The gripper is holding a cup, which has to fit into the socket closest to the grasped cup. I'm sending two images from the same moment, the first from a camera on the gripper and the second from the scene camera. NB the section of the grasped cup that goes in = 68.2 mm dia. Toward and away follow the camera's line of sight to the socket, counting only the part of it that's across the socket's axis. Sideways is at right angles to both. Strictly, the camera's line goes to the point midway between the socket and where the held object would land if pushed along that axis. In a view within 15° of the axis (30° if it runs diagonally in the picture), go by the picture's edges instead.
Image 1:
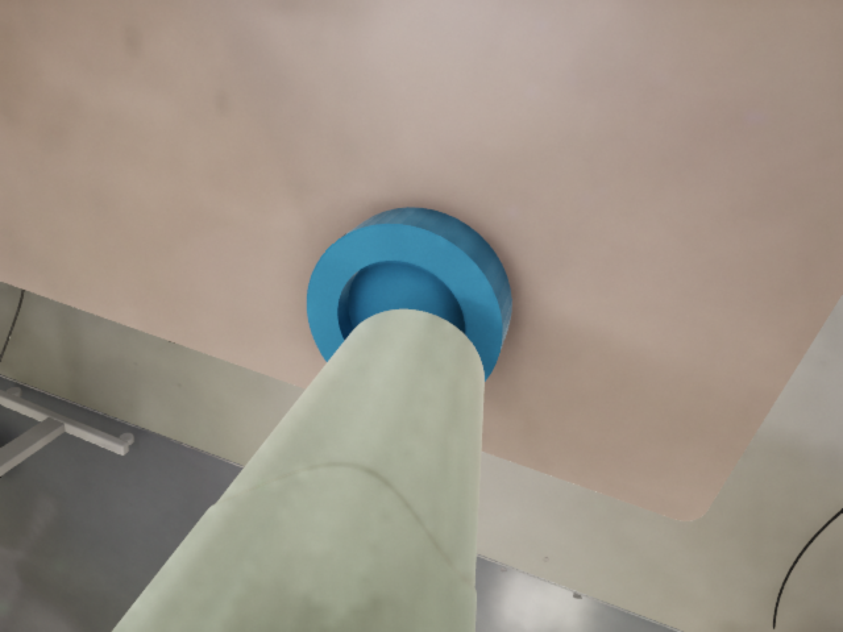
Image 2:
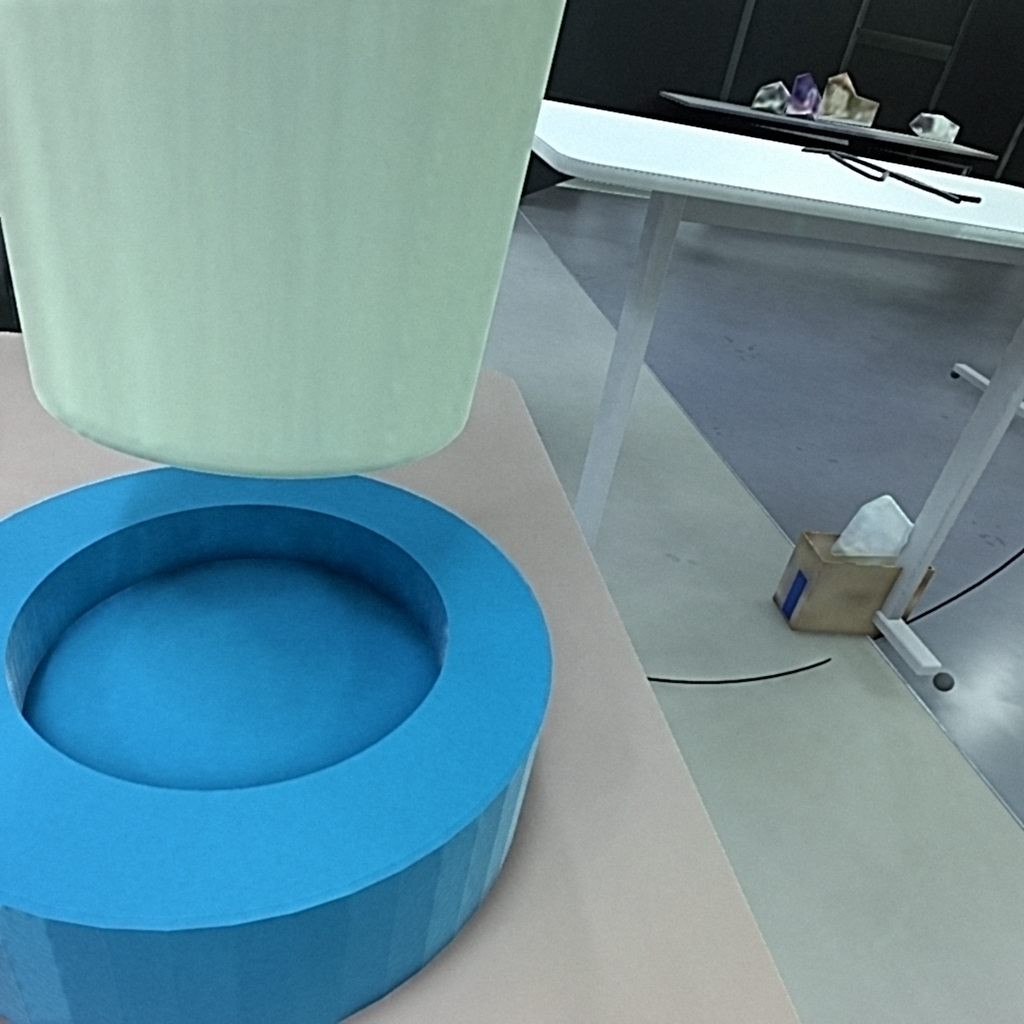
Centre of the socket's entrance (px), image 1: (399, 324)
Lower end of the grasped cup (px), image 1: (412, 371)
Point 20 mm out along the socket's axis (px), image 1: (386, 342)
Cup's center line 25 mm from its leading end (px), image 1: (400, 404)
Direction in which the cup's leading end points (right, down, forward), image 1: [0.19, -0.46, 0.87]
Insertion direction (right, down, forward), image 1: [0.28, -0.41, 0.87]
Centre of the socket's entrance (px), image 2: (245, 617)
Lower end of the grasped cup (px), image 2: (268, 396)
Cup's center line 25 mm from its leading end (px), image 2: (273, 241)
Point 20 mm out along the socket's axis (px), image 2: (242, 520)
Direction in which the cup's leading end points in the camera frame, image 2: [-0.17, 0.88, 0.44]
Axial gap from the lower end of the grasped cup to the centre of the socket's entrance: 32.7 mm
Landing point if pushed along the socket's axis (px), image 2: (269, 554)
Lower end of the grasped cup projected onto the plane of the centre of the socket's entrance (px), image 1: (430, 339)

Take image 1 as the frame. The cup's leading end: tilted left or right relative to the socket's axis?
Left

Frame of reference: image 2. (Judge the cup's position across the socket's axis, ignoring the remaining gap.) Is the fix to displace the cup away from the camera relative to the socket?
No

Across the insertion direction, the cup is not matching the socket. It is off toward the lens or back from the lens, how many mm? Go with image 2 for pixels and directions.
Back from the lens, 17.4 mm.
